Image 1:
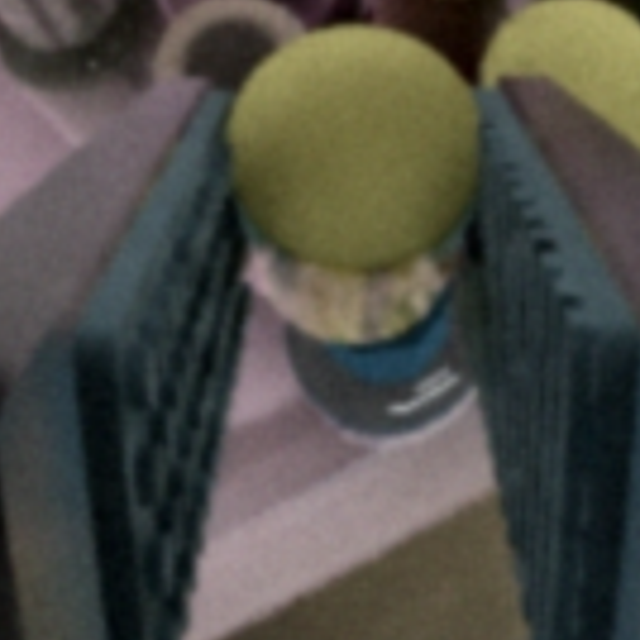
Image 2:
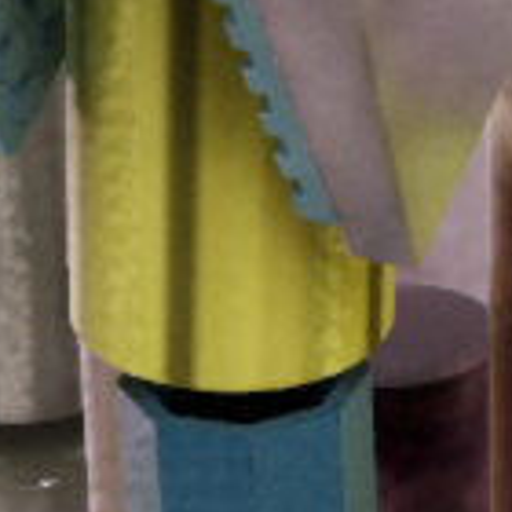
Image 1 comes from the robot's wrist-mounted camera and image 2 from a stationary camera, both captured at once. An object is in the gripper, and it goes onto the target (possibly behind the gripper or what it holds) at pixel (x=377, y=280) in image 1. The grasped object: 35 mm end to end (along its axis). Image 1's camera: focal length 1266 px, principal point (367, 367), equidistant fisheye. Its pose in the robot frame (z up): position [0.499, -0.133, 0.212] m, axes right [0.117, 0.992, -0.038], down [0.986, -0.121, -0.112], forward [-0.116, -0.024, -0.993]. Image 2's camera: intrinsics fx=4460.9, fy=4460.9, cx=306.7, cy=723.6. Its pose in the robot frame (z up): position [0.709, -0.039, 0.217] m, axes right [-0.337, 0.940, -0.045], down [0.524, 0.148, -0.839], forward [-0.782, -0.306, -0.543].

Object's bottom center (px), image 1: (353, 245)
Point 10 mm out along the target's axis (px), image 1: (374, 262)
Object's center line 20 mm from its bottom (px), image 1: (354, 194)
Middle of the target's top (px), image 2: (243, 375)
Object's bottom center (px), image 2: (231, 317)
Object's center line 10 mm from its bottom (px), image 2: (232, 177)
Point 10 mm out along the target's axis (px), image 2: (234, 235)
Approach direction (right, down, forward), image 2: [0.04, 0.84, 0.54]
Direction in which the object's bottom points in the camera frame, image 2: [-0.01, 0.84, 0.55]
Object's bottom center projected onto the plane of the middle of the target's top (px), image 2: (233, 345)
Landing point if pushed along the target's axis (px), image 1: (354, 249)

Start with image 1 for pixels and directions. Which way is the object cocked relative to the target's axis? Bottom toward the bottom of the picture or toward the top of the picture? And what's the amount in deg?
Down, 1.3°

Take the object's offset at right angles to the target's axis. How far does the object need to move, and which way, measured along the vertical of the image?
3.4 mm toward the bottom

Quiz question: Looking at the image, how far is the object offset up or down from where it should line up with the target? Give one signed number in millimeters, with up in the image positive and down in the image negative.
+3.4 mm

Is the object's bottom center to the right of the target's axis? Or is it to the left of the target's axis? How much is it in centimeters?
Left, 0.25 cm

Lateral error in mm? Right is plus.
-2.5 mm

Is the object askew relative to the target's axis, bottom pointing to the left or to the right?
Left

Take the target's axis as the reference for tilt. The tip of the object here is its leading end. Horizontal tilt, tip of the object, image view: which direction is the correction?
Right
